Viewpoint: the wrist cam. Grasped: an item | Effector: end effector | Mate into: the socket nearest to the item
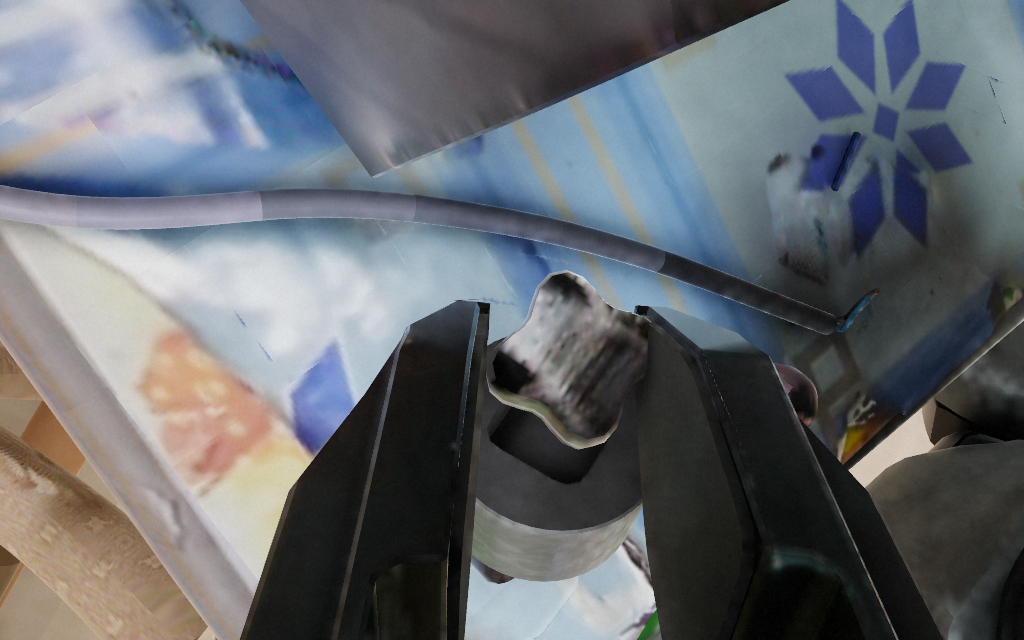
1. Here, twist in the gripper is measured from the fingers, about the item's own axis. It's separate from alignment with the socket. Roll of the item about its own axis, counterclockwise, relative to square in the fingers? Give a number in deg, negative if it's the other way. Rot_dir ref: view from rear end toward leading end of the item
-31.3

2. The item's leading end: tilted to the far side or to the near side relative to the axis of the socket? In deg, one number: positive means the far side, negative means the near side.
24.9

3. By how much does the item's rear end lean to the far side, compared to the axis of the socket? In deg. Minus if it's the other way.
-24.9

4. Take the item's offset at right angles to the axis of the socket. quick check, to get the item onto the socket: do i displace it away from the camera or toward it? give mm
away from the camera, 7.3 mm

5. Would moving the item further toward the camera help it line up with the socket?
No

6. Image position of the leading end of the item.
(567, 367)

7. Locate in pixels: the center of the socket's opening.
(554, 422)

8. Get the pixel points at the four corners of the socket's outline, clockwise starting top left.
(535, 358), (626, 409), (575, 493), (478, 435)

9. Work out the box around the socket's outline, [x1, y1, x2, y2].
[478, 358, 626, 493]

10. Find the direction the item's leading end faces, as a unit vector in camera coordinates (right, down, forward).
[-0.03, 0.20, 0.98]

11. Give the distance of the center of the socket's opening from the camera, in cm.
13.7 cm

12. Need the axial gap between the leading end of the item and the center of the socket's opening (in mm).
28.1 mm

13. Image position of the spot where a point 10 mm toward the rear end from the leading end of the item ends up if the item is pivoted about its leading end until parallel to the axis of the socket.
(578, 326)
